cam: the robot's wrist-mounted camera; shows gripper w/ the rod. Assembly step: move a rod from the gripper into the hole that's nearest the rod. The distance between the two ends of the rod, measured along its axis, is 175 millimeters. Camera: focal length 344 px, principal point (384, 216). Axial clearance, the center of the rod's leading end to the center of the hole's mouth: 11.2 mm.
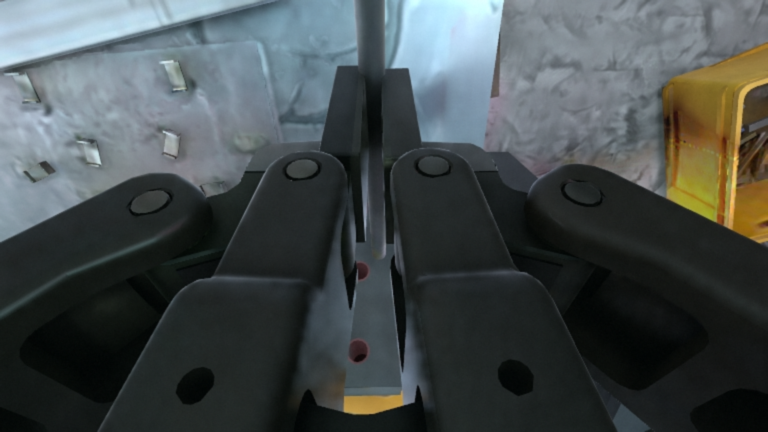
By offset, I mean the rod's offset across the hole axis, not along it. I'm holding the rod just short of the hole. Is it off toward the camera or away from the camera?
It's off away from the camera.
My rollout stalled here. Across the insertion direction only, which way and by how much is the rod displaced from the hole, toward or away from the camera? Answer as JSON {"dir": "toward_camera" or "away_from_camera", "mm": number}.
{"dir": "away_from_camera", "mm": 2.0}
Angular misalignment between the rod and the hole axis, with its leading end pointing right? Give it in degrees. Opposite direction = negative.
0
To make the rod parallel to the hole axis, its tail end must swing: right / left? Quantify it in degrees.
0°
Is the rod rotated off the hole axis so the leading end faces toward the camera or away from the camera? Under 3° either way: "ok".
ok
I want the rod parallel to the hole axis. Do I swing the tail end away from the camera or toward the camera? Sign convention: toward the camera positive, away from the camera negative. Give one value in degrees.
1
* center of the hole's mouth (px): (359, 271)
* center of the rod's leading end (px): (378, 254)
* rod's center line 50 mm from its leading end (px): (376, 181)
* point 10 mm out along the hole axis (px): (357, 261)
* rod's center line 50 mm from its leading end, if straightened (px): (375, 183)
